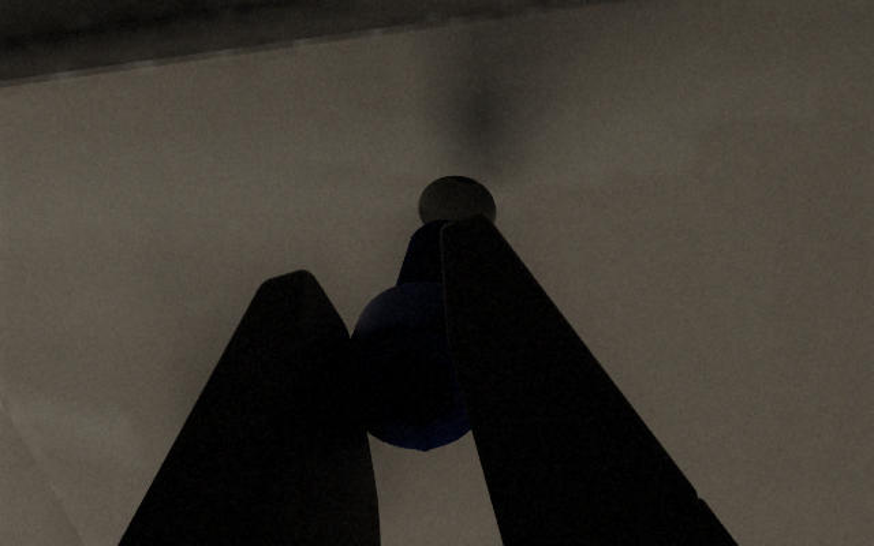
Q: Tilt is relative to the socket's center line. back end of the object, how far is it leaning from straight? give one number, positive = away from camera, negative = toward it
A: -10°

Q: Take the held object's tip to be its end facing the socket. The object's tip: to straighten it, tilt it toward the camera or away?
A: Toward, by 10°.

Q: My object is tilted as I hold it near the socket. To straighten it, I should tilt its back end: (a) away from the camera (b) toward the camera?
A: a
